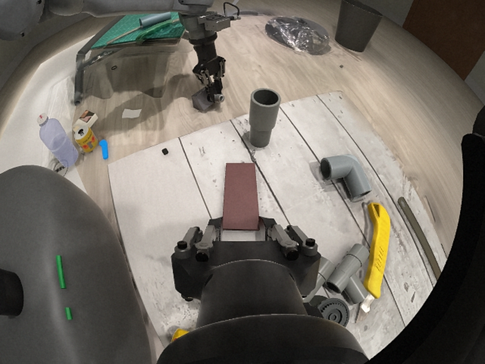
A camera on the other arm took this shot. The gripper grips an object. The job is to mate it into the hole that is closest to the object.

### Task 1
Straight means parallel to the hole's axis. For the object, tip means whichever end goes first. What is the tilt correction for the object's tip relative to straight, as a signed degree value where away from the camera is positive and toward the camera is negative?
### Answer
+11°
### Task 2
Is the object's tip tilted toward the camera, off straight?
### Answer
Yes.
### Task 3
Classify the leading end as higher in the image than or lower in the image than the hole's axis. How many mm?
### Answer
Unclear from this view: somewhere between 7.0 mm higher and 6.0 mm lower. A closer look or another angle would help.
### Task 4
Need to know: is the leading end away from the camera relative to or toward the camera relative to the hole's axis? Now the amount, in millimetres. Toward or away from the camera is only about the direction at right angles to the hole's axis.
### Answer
Unclear from this view: probably between 2.0 mm toward and 12.0 mm away. A closer look or another angle would help.
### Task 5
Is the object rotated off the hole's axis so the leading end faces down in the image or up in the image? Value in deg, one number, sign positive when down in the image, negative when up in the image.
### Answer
2
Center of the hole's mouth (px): (211, 97)
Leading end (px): (212, 97)
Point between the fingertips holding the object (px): (217, 100)
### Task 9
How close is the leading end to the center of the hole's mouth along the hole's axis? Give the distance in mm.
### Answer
Hard to tell from this far: roughly 0 to 55 mm. A closer look would settle it.
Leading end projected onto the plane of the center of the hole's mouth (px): (212, 97)
